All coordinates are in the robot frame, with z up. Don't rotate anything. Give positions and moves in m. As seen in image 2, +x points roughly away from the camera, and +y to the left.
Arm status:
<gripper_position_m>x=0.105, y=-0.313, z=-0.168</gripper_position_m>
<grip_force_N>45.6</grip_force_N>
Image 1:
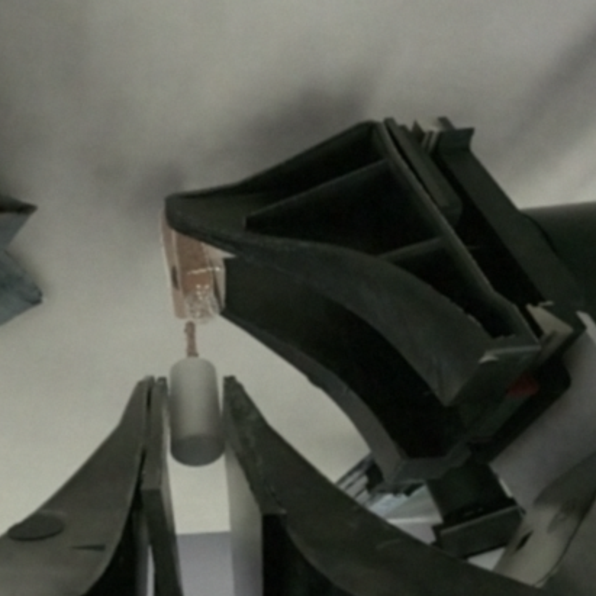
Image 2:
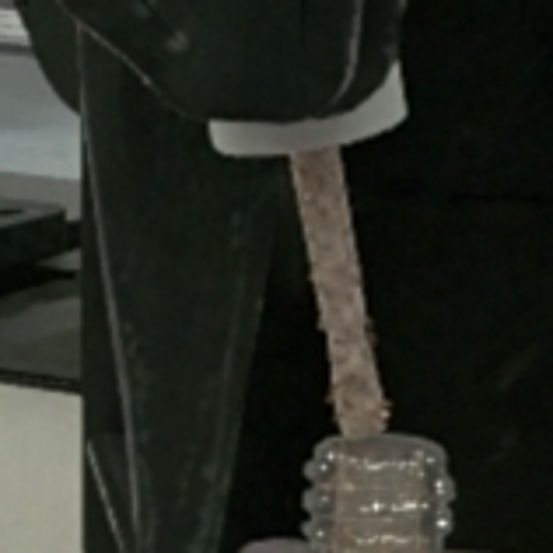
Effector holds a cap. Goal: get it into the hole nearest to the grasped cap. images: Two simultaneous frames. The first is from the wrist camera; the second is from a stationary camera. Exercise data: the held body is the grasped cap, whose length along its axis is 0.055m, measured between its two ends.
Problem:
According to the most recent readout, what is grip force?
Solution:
45.6 N
